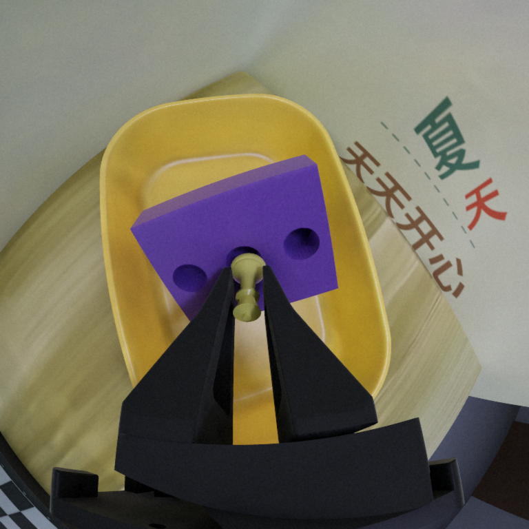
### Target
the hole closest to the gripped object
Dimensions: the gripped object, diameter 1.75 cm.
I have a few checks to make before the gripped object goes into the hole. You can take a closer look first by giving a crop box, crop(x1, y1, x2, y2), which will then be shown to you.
crop(170, 240, 290, 360)
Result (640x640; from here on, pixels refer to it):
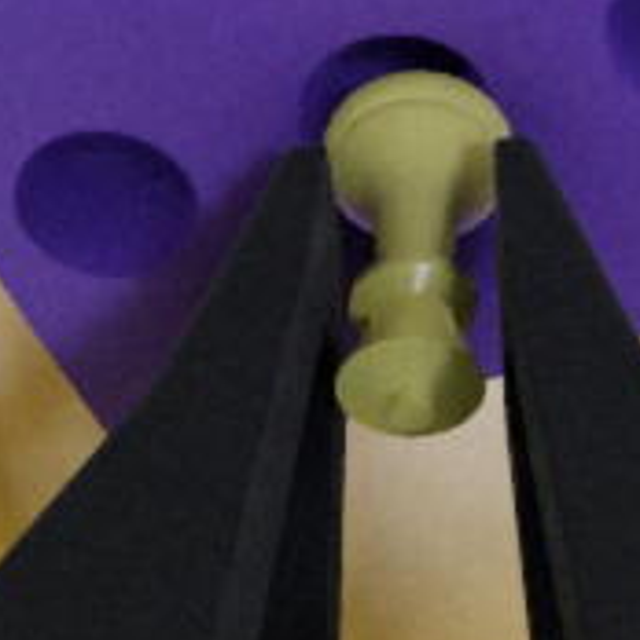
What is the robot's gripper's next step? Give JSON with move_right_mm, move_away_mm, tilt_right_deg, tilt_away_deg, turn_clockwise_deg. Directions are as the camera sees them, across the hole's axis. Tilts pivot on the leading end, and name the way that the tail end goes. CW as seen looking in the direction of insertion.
{"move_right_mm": -2.0, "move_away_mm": -1.9, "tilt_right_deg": 3, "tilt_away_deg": 0, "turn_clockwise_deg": 0}
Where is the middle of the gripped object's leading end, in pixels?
(418, 145)
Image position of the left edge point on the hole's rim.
(295, 127)
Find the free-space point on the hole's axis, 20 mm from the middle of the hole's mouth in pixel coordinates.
(405, 258)
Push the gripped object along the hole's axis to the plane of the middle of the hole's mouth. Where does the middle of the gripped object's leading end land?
(417, 133)
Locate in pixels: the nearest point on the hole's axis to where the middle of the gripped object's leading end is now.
(395, 130)
